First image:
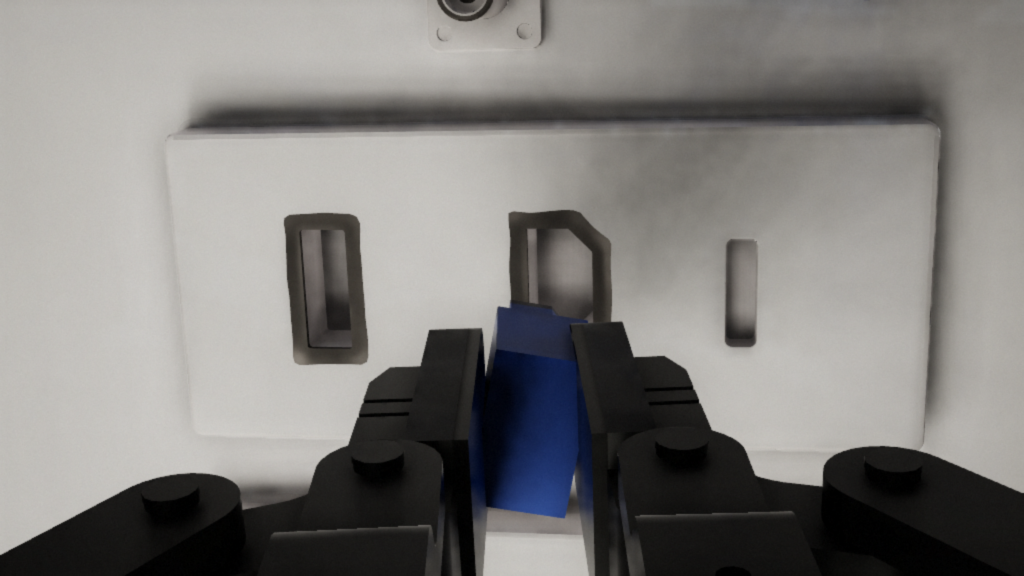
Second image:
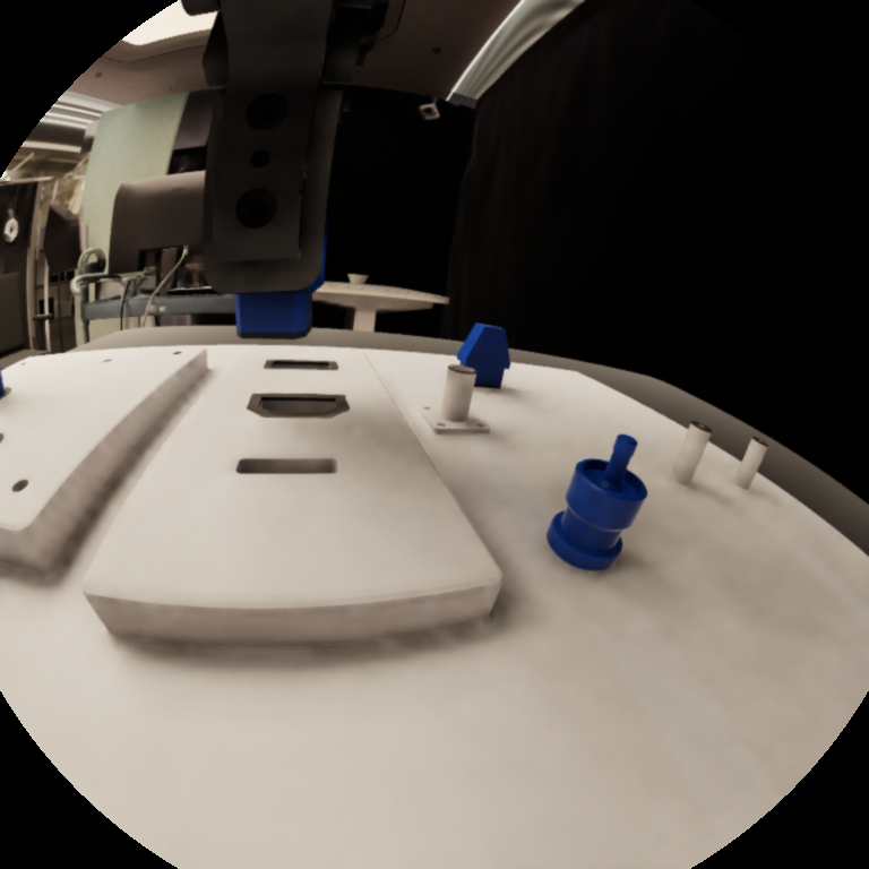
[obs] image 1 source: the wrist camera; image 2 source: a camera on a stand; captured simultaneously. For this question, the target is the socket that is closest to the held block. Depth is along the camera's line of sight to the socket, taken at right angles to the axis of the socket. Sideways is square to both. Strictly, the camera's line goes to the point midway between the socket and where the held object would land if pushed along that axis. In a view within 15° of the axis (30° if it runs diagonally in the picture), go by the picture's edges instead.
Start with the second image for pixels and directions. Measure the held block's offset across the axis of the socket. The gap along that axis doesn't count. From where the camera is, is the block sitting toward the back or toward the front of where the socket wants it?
back
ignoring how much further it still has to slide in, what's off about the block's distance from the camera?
it's too far
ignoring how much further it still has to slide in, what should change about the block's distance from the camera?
make it closer
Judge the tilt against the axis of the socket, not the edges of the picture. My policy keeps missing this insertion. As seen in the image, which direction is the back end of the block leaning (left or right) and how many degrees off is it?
Left, 5 degrees
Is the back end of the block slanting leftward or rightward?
It slants leftward.
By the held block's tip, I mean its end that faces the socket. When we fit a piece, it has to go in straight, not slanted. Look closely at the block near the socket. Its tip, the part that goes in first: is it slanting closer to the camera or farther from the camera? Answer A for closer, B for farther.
B
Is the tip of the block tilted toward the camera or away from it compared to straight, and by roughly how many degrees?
Away from the camera, 8°
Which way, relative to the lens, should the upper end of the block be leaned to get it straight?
Away from the lens
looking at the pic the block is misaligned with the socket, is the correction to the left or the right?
to the right
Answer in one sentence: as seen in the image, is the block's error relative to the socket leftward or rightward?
Its error is leftward.
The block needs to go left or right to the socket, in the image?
Right
